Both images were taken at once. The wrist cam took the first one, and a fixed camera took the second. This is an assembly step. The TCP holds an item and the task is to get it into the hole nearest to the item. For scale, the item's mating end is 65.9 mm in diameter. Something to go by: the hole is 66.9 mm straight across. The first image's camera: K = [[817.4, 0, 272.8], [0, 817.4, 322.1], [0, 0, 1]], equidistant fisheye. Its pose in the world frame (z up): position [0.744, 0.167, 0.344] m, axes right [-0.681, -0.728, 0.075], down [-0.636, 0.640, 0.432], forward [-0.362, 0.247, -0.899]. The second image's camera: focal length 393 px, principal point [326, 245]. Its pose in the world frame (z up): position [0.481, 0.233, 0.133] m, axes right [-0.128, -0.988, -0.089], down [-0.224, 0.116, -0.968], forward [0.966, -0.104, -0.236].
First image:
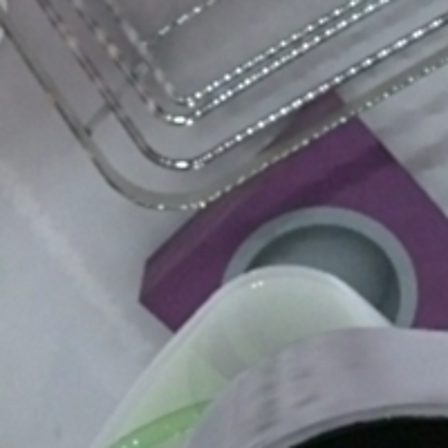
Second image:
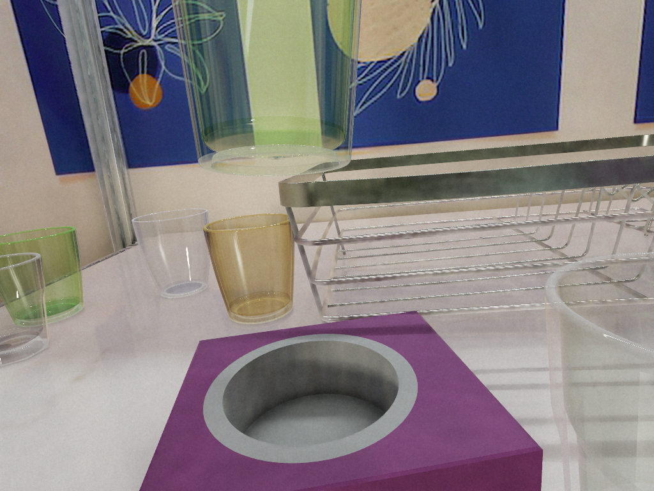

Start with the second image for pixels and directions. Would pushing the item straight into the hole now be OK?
Not yet. Tilt the item's tail end 3.7 degrees left and 10.6 degrees towards the camera, pivoting on its leading end. Shift the item 3.7 mm right and 27.2 mm towards the camera. Then guide it straight in.
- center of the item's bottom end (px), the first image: [285, 362]
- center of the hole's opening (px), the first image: [319, 302]
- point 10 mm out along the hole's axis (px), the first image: [323, 312]
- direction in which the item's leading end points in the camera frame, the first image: [0.00, -0.26, 0.96]
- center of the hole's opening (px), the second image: [310, 382]
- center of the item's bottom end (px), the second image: [276, 166]
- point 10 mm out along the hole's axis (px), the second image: [308, 358]
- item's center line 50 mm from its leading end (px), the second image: [270, 39]
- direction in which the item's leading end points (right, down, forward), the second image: [0.04, 1.00, 0.05]
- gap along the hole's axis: 81.6 mm
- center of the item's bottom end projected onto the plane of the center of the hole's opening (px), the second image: [298, 349]
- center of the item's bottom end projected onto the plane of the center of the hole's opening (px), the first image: [267, 263]
